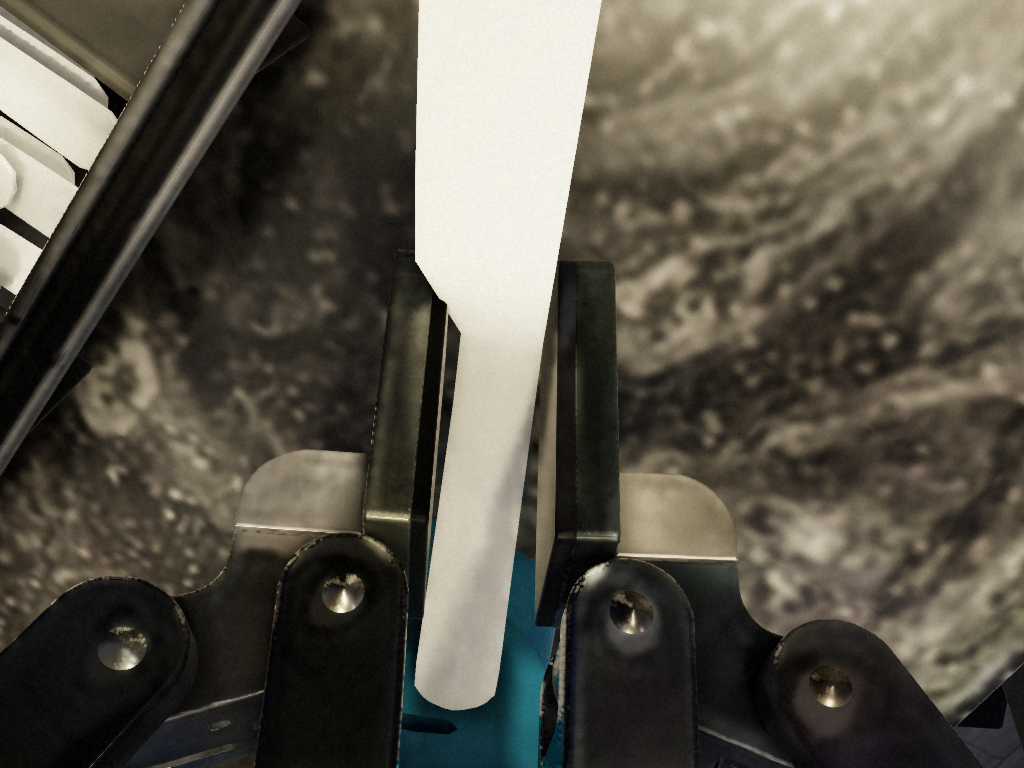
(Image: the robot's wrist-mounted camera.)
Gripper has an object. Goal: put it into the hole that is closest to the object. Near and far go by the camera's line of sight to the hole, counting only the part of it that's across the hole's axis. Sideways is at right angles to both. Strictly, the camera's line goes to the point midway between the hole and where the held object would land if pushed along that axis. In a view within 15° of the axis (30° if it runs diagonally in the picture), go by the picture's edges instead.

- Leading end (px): x=453, y=706
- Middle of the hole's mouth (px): x=414, y=723
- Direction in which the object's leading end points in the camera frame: [-0.08, 0.72, 0.69]
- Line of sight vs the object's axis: 30 degrees
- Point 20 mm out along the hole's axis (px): x=432, y=686
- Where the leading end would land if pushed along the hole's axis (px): x=452, y=707
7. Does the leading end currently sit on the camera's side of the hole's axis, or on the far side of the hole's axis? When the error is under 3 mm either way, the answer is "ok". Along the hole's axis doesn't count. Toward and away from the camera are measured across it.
Far side
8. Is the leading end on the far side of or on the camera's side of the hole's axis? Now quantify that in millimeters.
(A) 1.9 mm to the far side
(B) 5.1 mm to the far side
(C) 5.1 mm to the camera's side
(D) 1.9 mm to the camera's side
B
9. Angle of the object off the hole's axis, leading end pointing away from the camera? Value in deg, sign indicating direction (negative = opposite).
-11
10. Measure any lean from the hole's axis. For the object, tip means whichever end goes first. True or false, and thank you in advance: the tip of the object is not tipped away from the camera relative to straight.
True
